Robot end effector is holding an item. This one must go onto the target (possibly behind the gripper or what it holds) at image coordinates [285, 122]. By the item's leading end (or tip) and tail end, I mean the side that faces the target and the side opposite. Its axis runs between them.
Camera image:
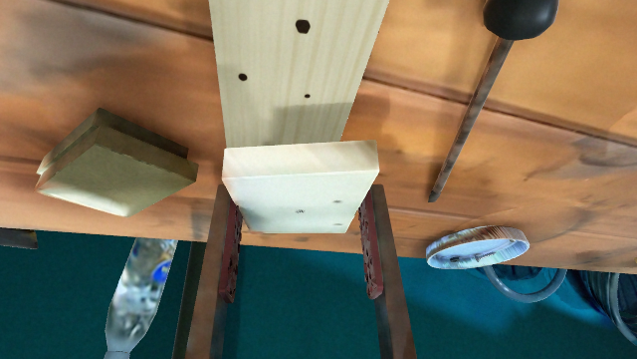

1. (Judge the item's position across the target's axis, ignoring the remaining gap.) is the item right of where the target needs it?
yes
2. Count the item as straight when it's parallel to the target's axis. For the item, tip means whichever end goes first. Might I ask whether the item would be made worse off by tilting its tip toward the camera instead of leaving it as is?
Yes
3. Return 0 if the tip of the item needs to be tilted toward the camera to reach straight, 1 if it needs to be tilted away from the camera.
1
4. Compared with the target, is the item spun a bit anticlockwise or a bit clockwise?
anticlockwise
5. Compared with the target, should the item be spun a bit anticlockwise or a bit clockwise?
clockwise
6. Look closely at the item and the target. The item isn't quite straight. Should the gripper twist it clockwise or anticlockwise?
clockwise
